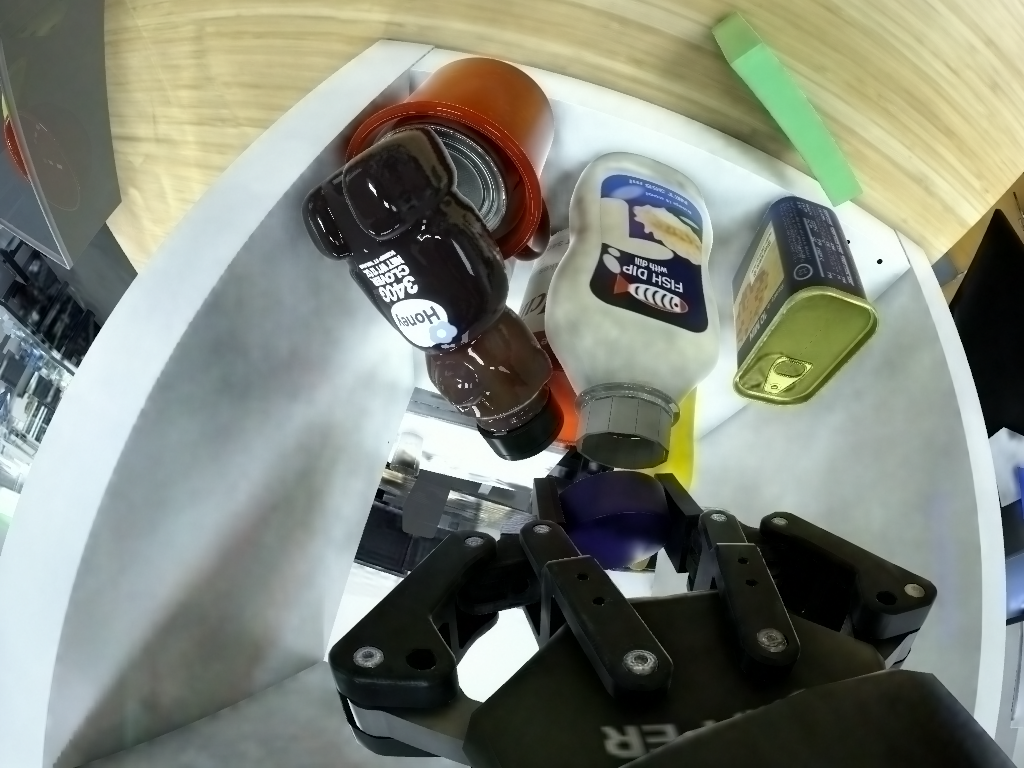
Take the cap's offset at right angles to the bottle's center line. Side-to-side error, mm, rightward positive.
-1.9 mm

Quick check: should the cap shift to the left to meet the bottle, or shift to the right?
It should shift to the right.

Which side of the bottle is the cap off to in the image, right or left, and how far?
Left, 1.9 mm

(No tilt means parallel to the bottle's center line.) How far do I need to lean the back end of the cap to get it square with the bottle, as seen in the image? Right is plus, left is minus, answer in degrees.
-16°

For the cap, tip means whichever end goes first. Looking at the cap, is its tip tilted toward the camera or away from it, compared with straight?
away

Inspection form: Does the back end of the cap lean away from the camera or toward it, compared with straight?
The back end leans 19° toward the camera.

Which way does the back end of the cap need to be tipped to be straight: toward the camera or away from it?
The back end needs to be tipped away from the camera.

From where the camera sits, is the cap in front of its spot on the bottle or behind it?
behind
